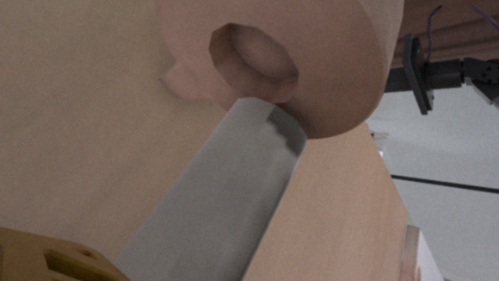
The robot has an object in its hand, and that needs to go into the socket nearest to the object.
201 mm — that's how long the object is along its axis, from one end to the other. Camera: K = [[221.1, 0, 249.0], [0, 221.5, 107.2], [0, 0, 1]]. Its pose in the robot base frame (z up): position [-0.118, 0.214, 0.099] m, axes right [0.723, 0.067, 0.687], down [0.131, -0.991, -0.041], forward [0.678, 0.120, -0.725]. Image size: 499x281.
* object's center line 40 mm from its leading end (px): (188, 252)
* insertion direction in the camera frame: [0.47, -0.73, 0.49]
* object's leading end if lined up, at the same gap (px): (244, 79)
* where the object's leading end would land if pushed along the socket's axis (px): (273, 116)
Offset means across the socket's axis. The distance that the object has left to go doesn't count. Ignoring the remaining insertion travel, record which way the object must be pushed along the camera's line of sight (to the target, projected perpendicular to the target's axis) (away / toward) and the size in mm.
Toward, 15 mm
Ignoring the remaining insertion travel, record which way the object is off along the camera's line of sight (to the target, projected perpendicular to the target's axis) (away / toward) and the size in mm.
Away, 15 mm
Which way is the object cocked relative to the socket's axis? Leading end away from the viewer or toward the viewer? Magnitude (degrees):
0 deg
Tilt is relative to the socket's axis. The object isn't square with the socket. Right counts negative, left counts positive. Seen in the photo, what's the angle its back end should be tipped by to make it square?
-3°
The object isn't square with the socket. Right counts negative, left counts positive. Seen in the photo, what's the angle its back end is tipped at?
3°
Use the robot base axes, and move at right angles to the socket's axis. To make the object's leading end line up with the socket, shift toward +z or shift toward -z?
+z
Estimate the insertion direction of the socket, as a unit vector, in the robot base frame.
[0.58, 0.82, 0.00]
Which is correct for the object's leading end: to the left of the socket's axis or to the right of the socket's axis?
right
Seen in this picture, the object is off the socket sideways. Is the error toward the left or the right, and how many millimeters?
Toward the right, 13 mm
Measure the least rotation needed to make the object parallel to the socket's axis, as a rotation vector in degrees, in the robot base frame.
[-1, 1, 3]
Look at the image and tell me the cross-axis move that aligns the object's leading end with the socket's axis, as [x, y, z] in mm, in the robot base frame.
[-16.1, 11.4, 4.9]
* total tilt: 3 deg
